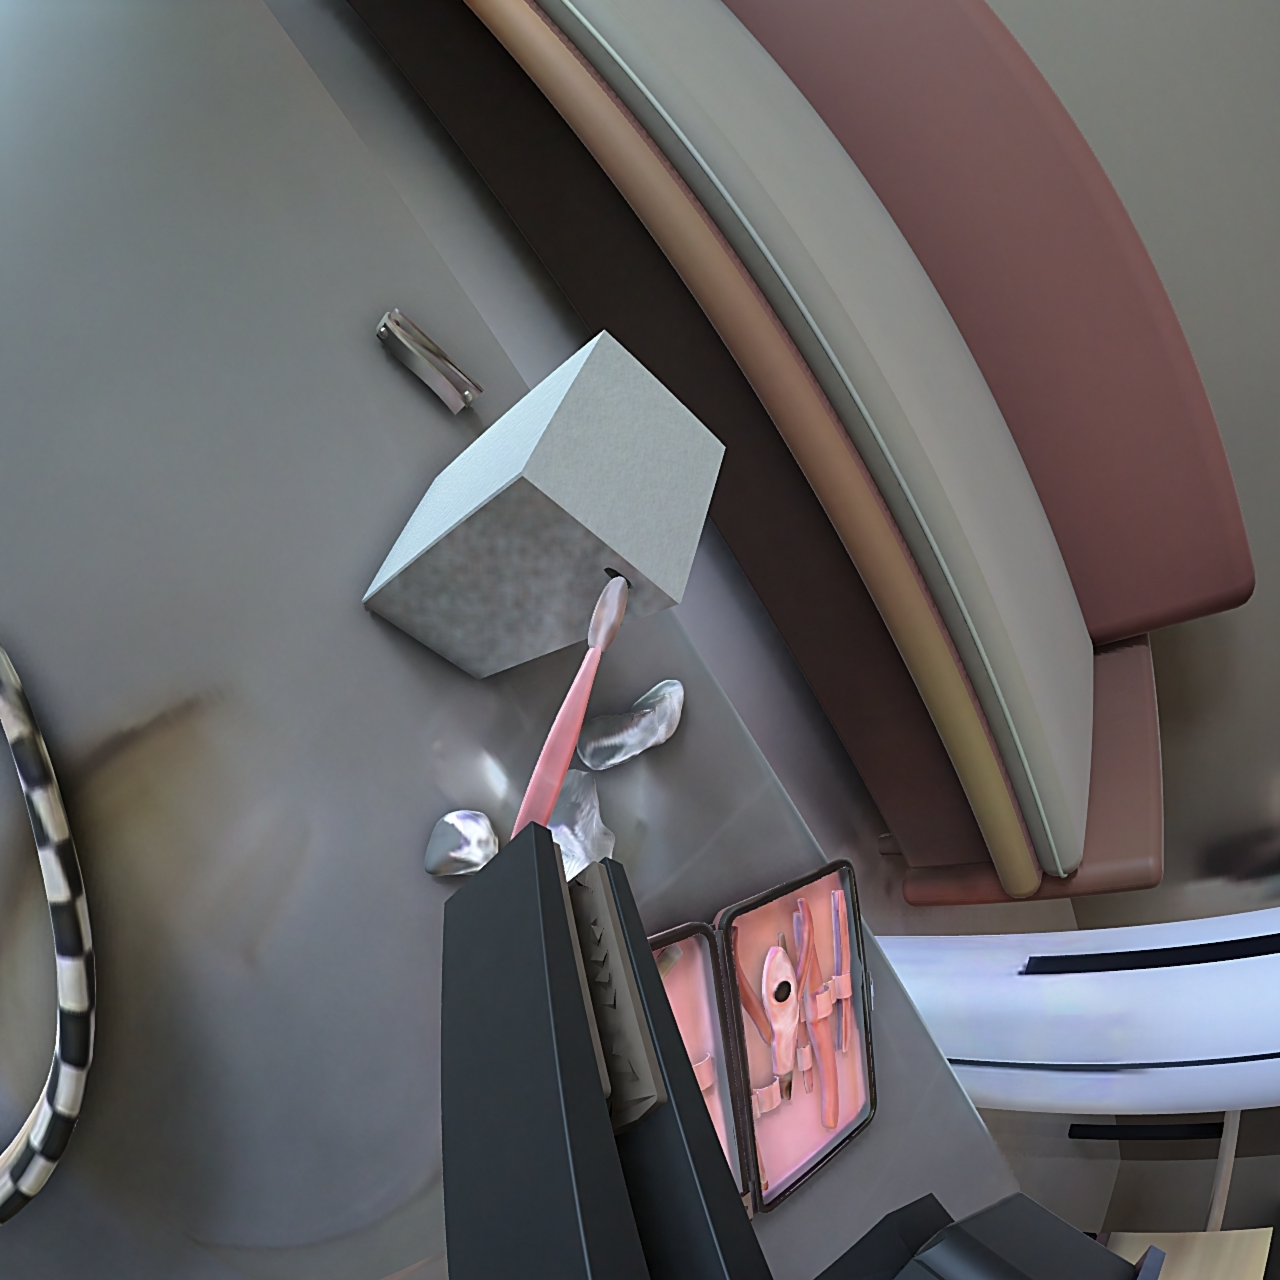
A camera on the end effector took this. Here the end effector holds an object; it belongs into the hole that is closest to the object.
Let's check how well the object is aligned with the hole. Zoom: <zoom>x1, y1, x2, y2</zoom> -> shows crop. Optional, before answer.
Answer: <zoom>510, 500, 700, 690</zoom>
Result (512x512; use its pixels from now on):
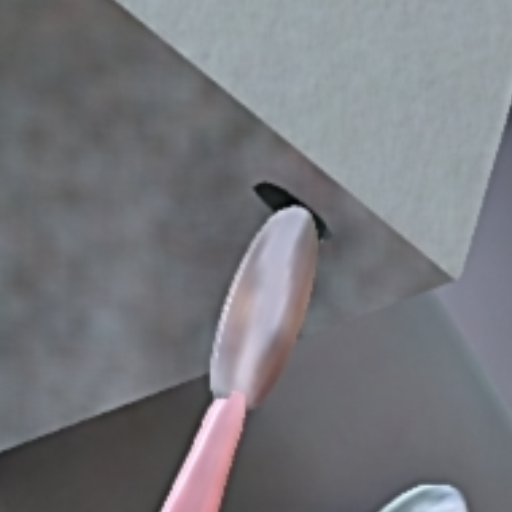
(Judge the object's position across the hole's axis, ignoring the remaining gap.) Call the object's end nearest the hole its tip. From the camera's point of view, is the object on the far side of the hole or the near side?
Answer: The near side
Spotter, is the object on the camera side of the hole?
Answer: Yes
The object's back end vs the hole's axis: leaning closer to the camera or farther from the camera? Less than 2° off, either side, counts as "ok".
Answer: farther
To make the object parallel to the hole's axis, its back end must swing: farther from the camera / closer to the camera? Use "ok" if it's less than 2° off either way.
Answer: closer
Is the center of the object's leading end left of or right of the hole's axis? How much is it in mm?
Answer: 0.5 mm right
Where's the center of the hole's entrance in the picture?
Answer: [293, 212]
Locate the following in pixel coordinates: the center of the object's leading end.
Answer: [300, 212]
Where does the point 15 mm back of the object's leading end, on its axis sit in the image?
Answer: [236, 386]
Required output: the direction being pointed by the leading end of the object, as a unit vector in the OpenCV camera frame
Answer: [0.30, -0.89, 0.35]
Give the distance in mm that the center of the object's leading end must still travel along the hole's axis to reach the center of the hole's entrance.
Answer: 1.3 mm
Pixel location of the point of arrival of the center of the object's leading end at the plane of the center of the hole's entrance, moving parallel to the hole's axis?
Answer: [305, 199]
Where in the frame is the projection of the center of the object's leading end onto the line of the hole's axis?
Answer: [289, 224]
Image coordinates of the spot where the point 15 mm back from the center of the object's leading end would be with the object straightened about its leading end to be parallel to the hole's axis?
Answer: [242, 372]
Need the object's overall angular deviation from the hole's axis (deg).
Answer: 10.5
